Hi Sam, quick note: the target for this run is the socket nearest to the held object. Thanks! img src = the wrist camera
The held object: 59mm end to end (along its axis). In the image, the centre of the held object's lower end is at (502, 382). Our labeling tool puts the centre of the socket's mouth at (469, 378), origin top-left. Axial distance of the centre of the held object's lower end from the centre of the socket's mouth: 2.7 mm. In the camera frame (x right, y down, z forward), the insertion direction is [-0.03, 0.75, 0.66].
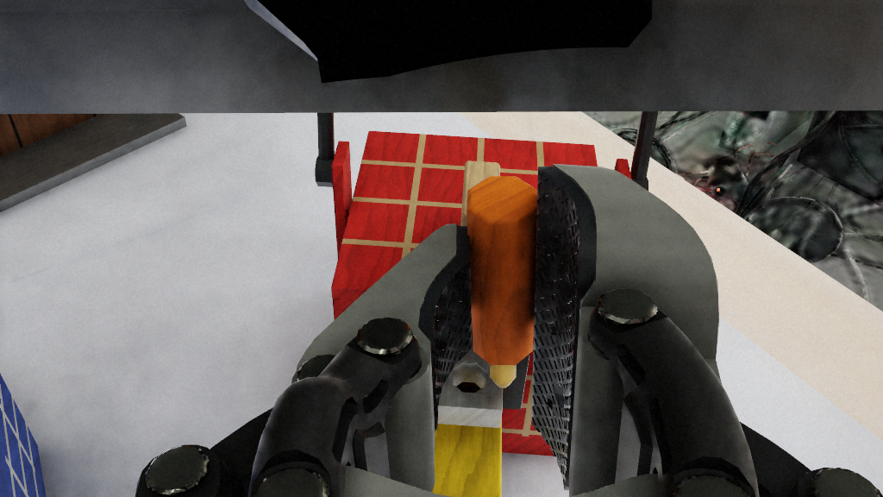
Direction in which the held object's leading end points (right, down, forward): [0.06, 0.70, 0.71]
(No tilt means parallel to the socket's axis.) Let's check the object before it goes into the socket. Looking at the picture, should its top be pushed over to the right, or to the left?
Right
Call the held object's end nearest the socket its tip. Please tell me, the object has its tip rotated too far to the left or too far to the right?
Too far to the right.
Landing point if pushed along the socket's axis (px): (501, 390)
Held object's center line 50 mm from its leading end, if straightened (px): (524, 217)
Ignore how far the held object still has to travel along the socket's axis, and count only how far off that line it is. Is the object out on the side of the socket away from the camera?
No
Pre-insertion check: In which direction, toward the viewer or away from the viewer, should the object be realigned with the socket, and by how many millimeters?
Away from the viewer, 2.5 mm
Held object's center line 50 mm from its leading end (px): (502, 231)
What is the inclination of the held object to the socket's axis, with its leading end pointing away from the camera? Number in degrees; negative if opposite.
5.1
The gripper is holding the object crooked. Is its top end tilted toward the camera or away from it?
toward
